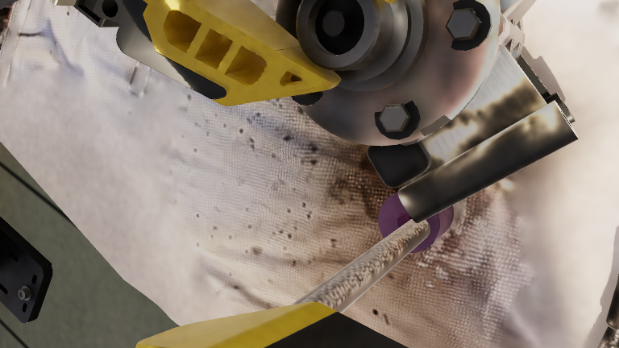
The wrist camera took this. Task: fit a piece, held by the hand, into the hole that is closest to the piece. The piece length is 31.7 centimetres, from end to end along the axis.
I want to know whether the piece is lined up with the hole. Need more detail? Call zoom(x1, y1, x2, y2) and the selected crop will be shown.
zoom(350, 150, 470, 270)
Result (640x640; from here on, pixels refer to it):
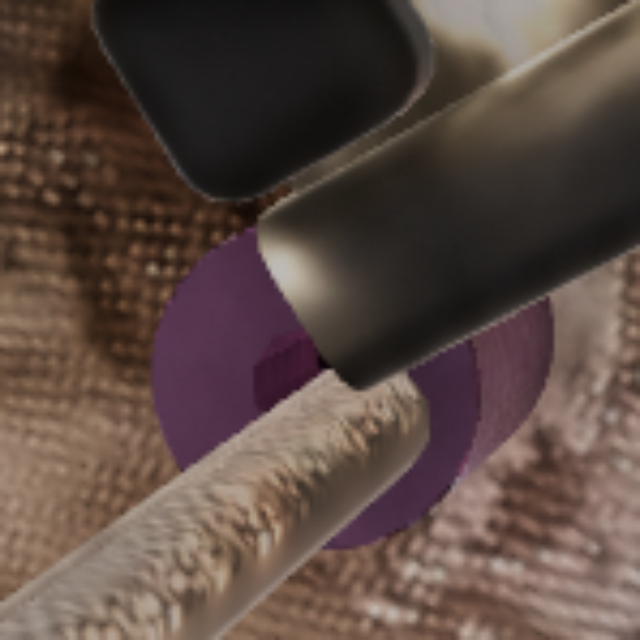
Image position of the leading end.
x=373, y=414
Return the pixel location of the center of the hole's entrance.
x=310, y=385
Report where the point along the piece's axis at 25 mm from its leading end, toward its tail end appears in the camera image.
x=294, y=478
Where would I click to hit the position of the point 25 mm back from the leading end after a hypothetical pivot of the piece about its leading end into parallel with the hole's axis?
x=304, y=465
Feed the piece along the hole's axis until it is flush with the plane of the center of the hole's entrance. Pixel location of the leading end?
x=433, y=371
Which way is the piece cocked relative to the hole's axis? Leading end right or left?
Right
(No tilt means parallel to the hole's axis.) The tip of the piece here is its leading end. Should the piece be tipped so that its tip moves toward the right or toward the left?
Its tip should move toward the left.
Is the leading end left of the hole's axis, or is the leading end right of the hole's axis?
Right
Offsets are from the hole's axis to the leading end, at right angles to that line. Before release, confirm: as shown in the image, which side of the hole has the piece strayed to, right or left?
Right
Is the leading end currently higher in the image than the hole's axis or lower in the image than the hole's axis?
Higher
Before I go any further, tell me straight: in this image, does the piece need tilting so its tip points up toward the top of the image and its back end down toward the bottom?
No
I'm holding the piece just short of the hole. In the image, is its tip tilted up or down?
Up
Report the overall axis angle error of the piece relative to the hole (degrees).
3
